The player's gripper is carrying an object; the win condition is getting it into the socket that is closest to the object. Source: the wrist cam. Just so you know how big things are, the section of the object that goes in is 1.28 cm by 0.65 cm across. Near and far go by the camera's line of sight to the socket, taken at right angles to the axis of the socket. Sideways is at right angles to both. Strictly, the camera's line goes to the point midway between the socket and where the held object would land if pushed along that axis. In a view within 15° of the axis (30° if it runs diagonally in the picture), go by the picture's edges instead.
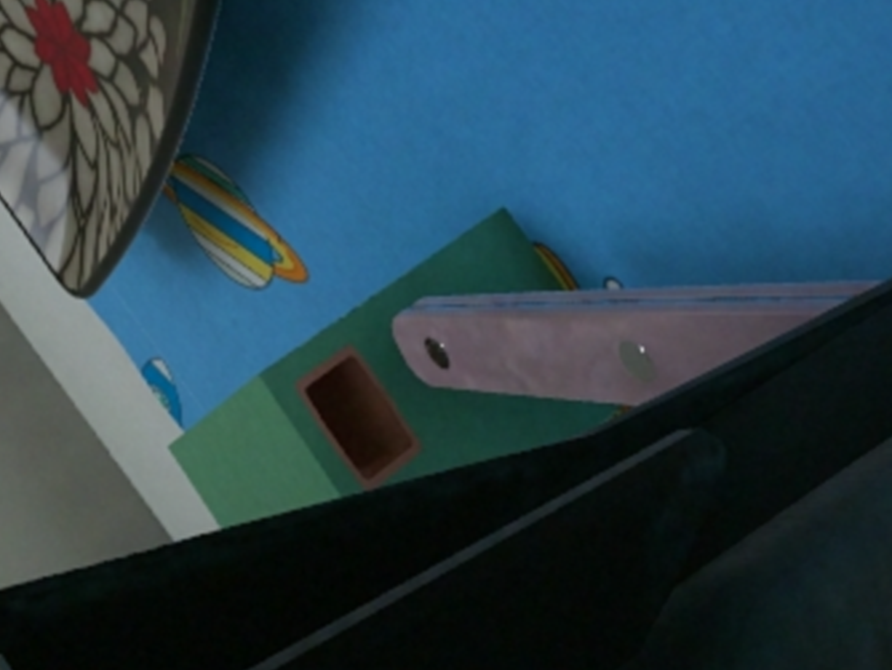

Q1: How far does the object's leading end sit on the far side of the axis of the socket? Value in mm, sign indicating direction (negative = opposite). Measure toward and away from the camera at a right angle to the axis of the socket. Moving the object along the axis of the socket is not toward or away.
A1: 10.6
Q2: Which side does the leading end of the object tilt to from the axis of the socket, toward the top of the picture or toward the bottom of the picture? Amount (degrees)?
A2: 16 degrees up
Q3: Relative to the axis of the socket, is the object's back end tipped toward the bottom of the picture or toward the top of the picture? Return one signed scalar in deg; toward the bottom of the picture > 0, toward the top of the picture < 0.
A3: 16
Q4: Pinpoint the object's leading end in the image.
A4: x=414, y=341
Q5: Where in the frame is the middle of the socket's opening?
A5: x=359, y=416
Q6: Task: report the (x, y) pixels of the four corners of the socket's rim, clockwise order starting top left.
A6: x=301, y=389, x=353, y=353, x=415, y=443, x=365, y=483
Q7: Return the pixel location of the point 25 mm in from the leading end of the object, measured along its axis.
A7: x=500, y=343
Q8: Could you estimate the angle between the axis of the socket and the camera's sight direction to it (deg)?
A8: 26
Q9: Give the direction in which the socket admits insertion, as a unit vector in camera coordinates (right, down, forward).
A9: [-0.38, 0.39, 0.83]
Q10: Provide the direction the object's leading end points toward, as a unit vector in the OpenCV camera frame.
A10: [-0.45, 0.12, 0.89]
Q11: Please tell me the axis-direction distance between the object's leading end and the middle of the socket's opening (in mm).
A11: 8.9
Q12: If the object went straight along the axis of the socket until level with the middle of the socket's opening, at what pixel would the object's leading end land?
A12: x=391, y=356
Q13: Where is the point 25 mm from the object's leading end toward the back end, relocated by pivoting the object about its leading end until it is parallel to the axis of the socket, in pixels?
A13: x=488, y=293
